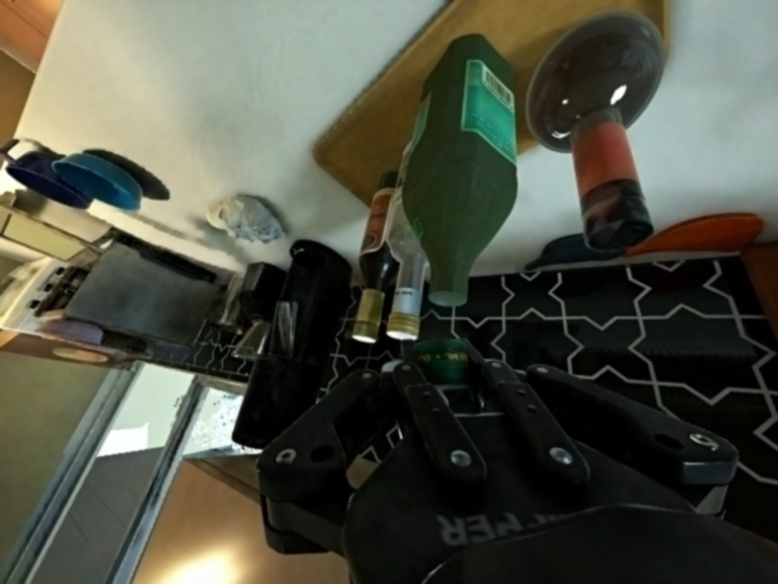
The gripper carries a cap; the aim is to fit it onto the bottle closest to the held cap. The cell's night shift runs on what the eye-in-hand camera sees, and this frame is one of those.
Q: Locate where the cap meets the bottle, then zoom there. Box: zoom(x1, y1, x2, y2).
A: zoom(370, 250, 540, 420)
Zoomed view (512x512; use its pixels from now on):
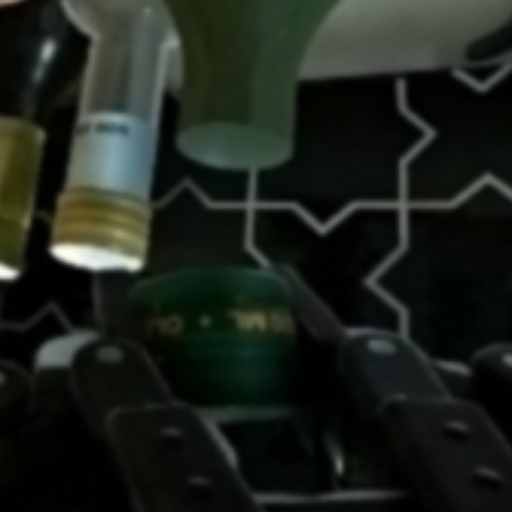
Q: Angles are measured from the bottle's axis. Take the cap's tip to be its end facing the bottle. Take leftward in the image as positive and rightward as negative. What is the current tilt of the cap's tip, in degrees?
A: 11°
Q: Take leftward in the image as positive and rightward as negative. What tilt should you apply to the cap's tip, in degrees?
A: -11°
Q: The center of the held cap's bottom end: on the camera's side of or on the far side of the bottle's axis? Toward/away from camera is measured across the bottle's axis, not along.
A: Camera's side
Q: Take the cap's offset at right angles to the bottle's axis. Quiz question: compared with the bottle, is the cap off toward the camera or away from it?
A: Toward it
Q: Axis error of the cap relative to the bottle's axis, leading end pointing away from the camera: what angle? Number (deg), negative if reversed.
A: 0
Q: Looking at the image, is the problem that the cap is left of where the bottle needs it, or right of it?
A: It's left of it.
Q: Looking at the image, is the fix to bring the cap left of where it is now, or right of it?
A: The fix is to bring it right.
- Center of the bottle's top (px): [233, 147]
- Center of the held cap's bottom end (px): [206, 287]
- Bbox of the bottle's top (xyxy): [175, 123, 293, 169]
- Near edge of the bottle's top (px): [235, 123]
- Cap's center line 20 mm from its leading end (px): [217, 397]
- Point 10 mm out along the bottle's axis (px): [229, 190]
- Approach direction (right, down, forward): [0.17, -0.91, 0.39]
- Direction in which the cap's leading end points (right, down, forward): [-0.02, -0.90, 0.43]
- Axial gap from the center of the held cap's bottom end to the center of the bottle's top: 34 mm
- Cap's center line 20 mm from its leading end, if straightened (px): [195, 395]
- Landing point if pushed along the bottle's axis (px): [221, 129]
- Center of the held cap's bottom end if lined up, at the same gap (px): [219, 300]
